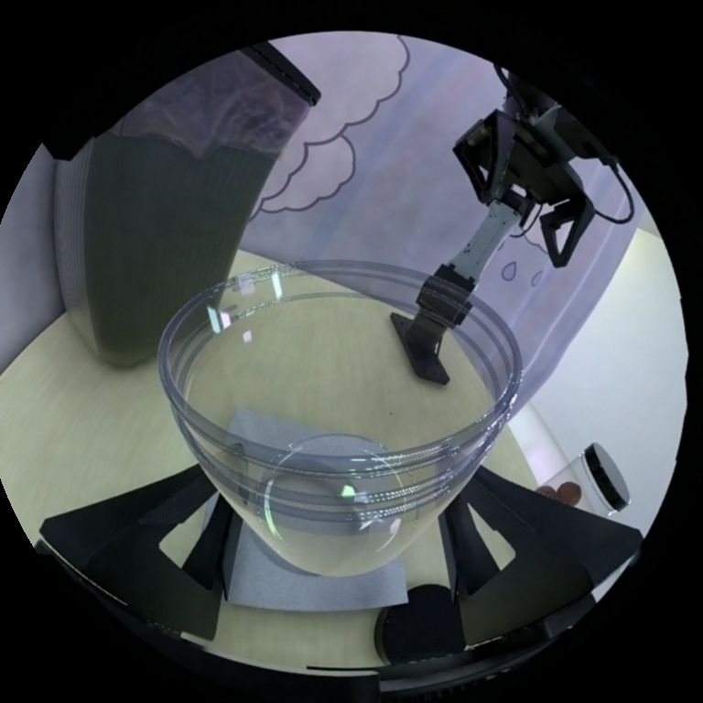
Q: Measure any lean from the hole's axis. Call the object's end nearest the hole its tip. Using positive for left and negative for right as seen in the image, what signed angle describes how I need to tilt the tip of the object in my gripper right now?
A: 22°
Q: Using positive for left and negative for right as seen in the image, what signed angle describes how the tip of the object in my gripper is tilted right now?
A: -22°
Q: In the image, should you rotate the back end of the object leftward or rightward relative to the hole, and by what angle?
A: Rightward, 22°
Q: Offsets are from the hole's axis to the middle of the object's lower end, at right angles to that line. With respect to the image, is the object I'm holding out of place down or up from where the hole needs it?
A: down
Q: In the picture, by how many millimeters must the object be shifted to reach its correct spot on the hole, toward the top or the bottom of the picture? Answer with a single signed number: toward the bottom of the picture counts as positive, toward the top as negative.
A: -4.8 mm
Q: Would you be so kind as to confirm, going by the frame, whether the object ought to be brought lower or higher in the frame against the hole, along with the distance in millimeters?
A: Higher, 4.8 mm
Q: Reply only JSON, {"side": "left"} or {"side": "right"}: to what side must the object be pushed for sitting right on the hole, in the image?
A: {"side": "left"}
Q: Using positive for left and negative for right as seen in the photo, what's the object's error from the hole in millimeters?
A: -1.1 mm
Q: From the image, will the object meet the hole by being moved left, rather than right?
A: Yes
